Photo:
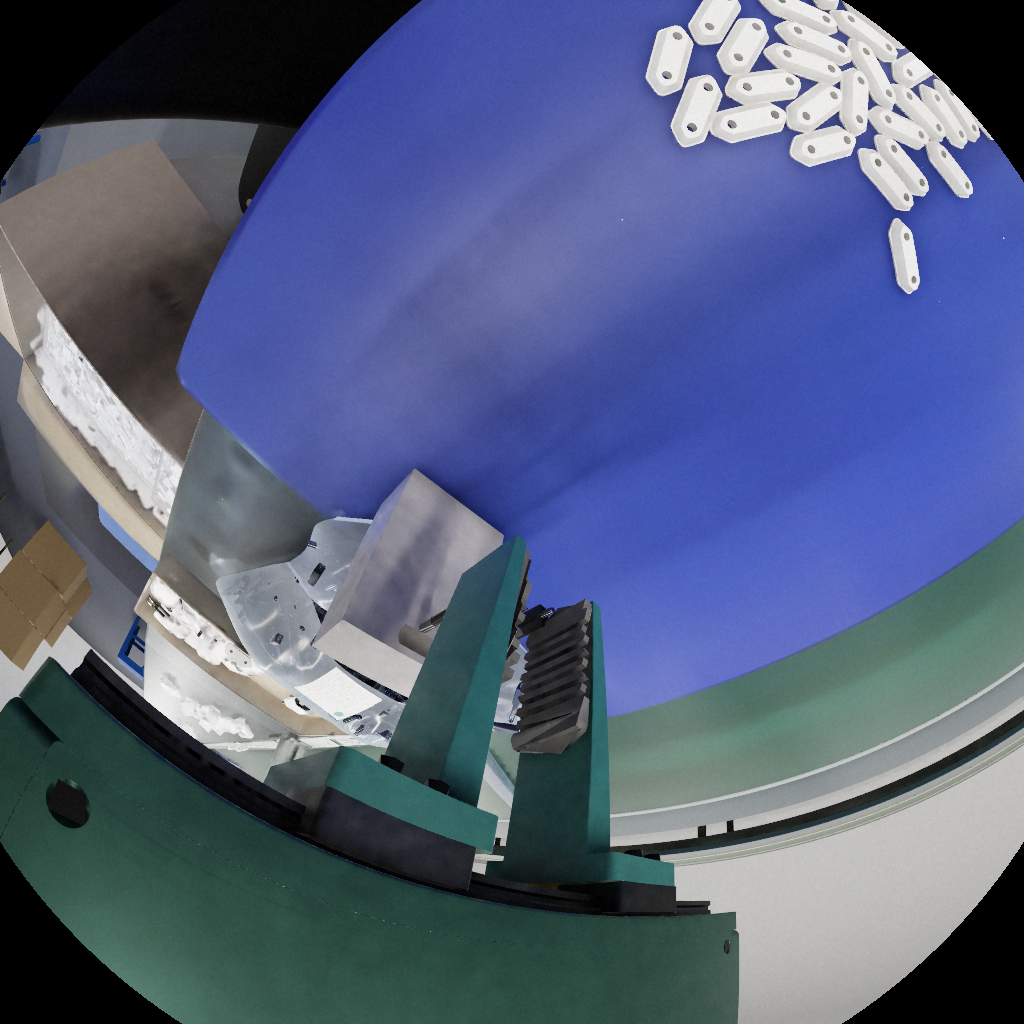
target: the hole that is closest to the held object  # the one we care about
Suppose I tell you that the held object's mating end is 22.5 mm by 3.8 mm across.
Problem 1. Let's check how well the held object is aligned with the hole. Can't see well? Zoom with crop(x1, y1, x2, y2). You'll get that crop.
crop(360, 500, 570, 710)
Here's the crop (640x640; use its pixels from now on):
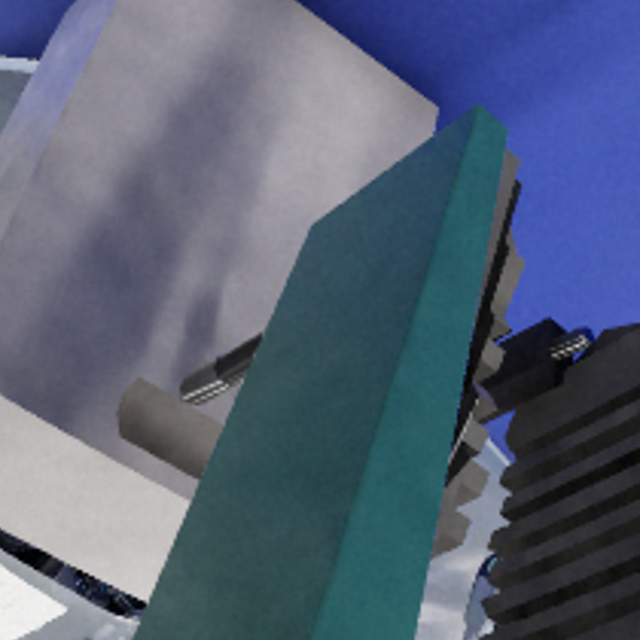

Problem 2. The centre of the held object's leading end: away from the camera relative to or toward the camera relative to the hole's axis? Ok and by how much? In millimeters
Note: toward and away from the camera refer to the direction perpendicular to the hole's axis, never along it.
Away, 3.9 mm

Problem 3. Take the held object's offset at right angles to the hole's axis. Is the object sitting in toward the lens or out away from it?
out

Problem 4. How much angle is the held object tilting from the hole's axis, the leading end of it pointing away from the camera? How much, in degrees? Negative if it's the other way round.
-1

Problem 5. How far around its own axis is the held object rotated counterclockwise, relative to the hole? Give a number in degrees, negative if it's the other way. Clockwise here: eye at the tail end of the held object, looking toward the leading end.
-6

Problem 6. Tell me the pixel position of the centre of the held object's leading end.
(246, 435)

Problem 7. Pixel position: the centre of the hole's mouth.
(212, 453)

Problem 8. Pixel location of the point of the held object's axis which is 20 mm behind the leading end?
(345, 383)

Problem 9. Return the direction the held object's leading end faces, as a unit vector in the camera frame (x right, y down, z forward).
[-0.68, 0.51, 0.53]

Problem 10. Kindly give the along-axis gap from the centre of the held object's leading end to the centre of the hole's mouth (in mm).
2.8 mm

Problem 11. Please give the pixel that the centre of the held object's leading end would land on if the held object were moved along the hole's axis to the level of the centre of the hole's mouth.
(234, 441)

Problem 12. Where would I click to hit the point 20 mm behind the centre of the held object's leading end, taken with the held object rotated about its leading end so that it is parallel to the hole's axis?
(343, 383)
